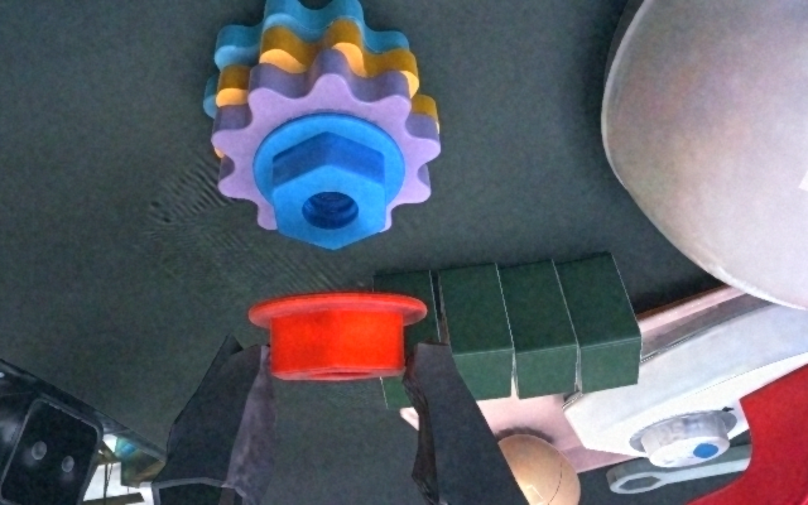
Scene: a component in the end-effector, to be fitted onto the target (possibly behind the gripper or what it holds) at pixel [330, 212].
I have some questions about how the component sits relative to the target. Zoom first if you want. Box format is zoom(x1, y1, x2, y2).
zoom(160, 160, 500, 500)
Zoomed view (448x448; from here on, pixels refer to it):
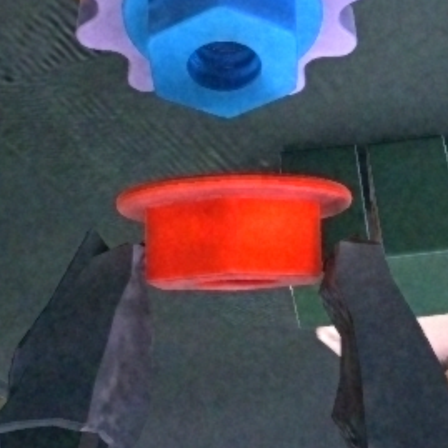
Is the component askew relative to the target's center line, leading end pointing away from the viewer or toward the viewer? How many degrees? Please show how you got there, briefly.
If it were straight, the component would be seen about 56° from end-on
It's seen about 80° from end-on
Its tail end leans 80 - 56 = 24° away from the viewer, so its leading end points toward the viewer
Answer: toward, 24 degrees
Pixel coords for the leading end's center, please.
[235, 194]
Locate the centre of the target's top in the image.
[224, 68]
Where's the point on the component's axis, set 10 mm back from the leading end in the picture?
[236, 262]
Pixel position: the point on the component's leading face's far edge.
[235, 213]
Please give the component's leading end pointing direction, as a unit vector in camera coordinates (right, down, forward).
[-0.04, -0.96, 0.26]
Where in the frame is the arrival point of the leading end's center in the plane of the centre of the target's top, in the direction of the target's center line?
[232, 75]
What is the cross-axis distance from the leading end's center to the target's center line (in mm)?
2.4 mm
